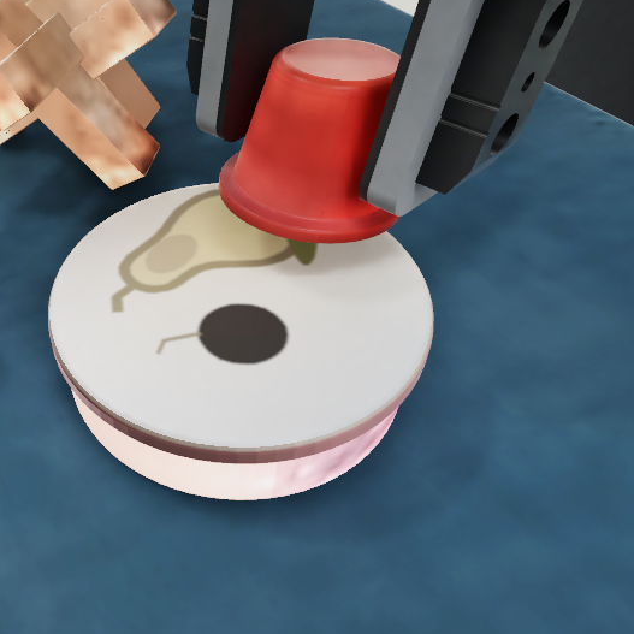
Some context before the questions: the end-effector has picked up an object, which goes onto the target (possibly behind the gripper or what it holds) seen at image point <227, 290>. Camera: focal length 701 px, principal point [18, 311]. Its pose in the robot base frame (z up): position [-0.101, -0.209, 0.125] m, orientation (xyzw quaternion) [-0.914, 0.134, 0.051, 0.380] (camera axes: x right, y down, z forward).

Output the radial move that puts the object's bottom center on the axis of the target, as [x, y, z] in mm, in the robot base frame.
[-20.0, -8.9, 0.0]
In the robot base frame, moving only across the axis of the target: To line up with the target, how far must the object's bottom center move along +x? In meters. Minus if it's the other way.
-0.0200
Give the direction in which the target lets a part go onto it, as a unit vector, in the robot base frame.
[0.00, 0.00, -1.00]
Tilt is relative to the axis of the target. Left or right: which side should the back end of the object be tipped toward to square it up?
Left
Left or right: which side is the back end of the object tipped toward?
Right
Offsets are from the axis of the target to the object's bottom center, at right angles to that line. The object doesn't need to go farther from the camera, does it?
No, it doesn't.
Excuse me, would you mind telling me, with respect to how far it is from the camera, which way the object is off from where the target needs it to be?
Too far from the camera
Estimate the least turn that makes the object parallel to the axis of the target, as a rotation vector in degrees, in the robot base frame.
[3, -9, 0]
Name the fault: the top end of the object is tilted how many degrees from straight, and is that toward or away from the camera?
7 degrees away from the camera
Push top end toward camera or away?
toward
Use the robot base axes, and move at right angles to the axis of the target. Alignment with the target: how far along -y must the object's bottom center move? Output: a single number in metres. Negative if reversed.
0.0089
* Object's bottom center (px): [307, 193]
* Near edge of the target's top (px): [208, 445]
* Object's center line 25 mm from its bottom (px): [339, 67]
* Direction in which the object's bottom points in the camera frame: [0.05, 0.75, 0.66]
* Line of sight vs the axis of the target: 45°
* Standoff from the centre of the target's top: 0.0105 m
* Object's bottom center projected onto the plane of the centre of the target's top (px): [302, 234]
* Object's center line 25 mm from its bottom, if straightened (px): [321, 75]
